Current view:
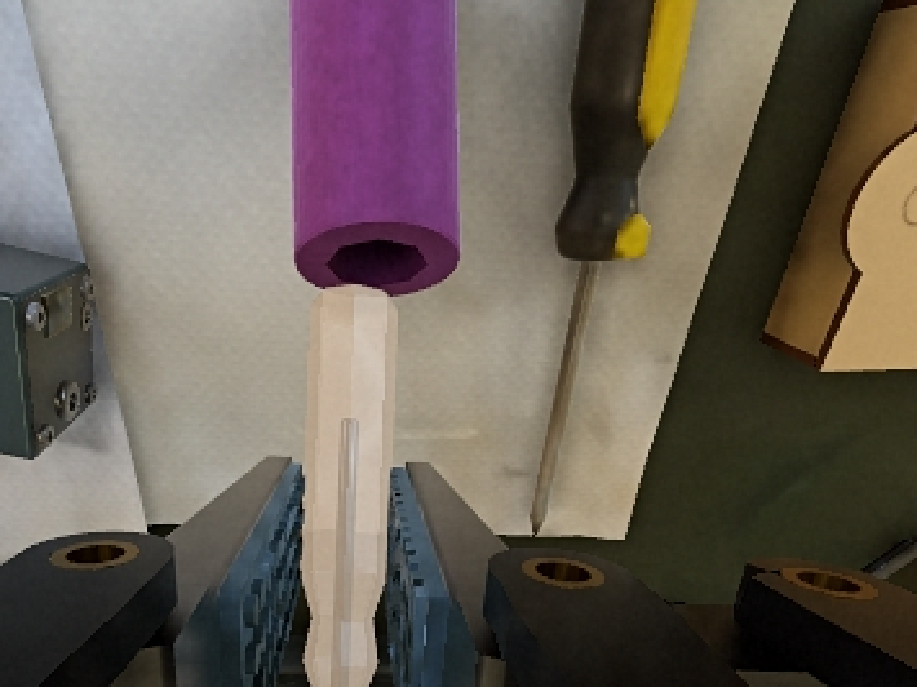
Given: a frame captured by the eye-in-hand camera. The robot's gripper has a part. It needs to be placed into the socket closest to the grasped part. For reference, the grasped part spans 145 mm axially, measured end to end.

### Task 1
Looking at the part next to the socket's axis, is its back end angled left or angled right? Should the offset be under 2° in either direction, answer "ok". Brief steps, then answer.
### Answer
Leading end at [354, 299]
50 mm back along its center line: [343, 573]
If it were straight, that would be at [359, 573]
The difference has a component of 15.7 px left
At about 5.47 px/mm, that's 15.7 / 5.47 = 2.9 mm
Its back end leans asin(2.9 / 50) = 3° that way, so its leading end points right
Answer: Left

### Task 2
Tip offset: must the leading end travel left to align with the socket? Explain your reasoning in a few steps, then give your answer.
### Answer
Leading end at [354, 299], socket at [377, 264]
Gap along the axis ≈ 5.2 mm
Pushed straight in, it lands at [354, 271]
Its miss has a component of 23.0 px left
Scale that way ≈ 5.54 px/mm
Offset = 23.0 / 5.54 = 4.2 mm
Answer: No
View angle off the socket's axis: 65°
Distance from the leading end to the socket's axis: 4.7 mm
